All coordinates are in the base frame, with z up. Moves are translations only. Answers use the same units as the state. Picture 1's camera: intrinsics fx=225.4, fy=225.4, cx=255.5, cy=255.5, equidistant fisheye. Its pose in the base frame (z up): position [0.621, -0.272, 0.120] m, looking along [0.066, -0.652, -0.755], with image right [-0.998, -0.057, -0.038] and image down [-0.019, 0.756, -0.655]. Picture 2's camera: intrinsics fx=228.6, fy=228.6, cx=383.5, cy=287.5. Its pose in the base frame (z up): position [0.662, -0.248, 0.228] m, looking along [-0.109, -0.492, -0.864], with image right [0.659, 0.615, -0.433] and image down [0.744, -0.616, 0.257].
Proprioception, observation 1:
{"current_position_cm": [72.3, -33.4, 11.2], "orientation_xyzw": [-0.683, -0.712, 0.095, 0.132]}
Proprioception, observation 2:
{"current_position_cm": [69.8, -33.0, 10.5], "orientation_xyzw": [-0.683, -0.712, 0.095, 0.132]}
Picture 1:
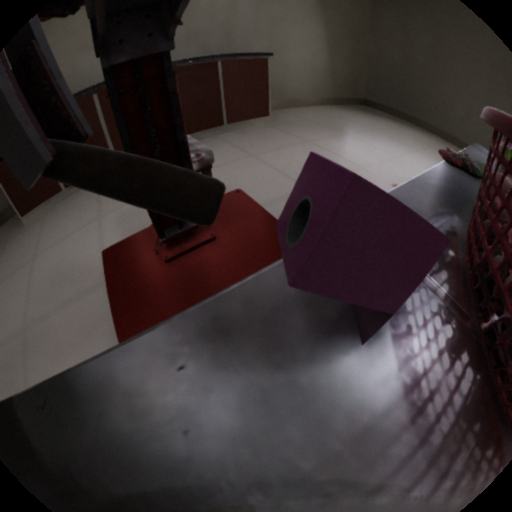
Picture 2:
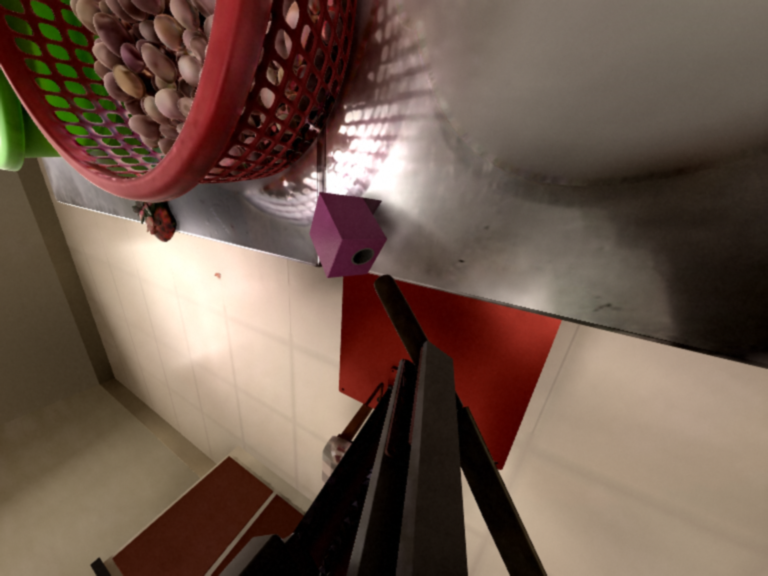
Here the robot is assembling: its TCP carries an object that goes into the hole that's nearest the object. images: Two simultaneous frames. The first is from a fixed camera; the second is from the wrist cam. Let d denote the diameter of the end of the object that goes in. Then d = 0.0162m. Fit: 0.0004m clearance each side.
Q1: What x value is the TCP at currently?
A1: 69.8 cm

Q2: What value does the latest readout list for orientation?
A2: [-0.683, -0.712, 0.095, 0.132]
